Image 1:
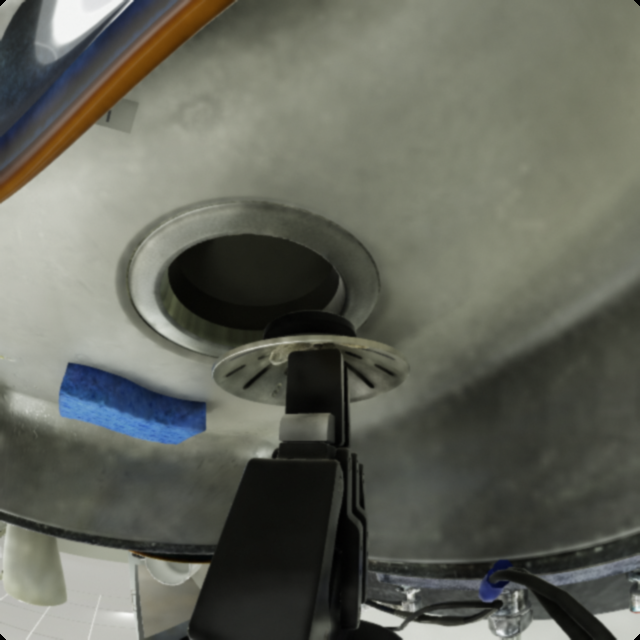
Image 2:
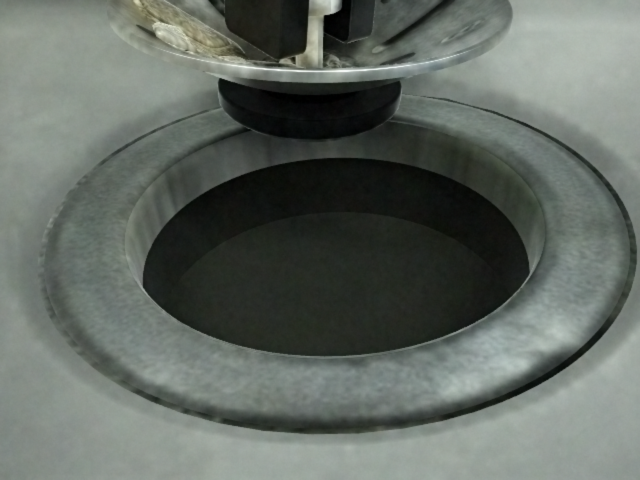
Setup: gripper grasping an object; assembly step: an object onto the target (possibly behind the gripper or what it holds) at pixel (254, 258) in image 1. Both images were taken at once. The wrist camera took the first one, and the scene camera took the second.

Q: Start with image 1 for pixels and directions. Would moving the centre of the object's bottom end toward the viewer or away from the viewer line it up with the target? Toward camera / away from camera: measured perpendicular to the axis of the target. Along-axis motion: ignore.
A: toward

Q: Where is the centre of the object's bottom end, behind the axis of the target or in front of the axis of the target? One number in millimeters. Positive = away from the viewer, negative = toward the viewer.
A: +4.8

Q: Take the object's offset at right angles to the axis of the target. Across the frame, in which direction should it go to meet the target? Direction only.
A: left

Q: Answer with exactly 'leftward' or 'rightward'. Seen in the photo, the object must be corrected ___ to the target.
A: leftward

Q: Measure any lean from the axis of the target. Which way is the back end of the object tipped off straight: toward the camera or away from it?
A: The back end is tipped away from the camera.

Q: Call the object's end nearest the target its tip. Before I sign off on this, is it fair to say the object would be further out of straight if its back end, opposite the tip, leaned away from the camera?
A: Yes

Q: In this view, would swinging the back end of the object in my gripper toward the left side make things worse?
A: Yes
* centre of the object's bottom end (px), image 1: (309, 329)
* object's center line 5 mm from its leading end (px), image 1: (309, 339)
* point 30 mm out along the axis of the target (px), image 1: (252, 306)
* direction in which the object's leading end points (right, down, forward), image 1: [-0.04, -0.87, 0.50]
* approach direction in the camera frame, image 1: [-0.08, -0.84, 0.53]
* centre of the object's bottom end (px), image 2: (309, 107)
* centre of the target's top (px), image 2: (336, 310)
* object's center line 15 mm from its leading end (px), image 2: (310, 45)
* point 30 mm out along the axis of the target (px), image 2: (332, 203)
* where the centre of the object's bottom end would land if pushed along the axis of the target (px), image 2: (317, 245)
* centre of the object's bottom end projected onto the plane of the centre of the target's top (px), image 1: (304, 264)
